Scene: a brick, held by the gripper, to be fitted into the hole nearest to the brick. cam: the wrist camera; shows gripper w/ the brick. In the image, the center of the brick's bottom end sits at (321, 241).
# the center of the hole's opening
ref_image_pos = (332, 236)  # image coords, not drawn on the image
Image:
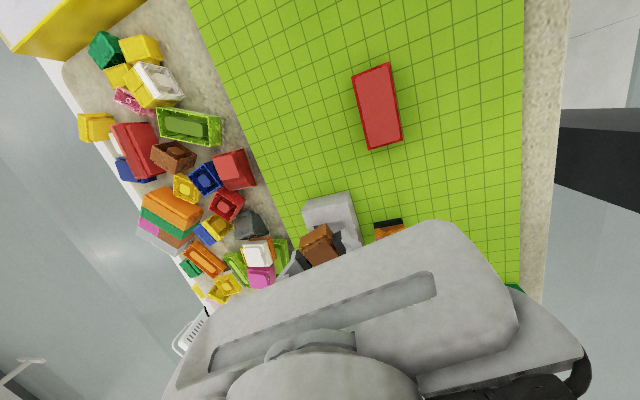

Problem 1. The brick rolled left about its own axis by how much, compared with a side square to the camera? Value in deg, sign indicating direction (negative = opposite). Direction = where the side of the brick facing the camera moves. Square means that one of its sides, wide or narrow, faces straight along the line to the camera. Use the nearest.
+33
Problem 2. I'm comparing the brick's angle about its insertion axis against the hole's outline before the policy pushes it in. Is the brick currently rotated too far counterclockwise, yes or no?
Yes.
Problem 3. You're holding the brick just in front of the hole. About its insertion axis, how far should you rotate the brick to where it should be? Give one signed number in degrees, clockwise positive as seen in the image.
+16°
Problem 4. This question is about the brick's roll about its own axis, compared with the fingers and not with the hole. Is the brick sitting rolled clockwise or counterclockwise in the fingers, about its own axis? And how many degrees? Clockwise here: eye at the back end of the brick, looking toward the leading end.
counterclockwise, 6°
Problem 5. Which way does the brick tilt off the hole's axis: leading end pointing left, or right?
left
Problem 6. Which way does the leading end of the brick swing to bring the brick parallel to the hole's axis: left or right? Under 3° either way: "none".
right
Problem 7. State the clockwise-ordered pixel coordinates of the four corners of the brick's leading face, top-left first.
(299, 237), (325, 222), (342, 244), (317, 257)
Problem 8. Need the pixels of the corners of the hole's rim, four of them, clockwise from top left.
(312, 226), (342, 220), (351, 246), (322, 251)
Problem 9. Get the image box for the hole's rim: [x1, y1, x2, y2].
[312, 220, 351, 251]
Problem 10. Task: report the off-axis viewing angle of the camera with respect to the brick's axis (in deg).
36°
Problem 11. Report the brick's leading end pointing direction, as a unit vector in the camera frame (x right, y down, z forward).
[-0.01, -0.41, 0.91]
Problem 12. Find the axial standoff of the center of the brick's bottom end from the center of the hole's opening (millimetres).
13.5 mm
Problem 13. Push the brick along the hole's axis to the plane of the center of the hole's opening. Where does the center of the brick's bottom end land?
(323, 234)
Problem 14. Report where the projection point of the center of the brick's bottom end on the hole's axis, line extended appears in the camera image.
(330, 243)
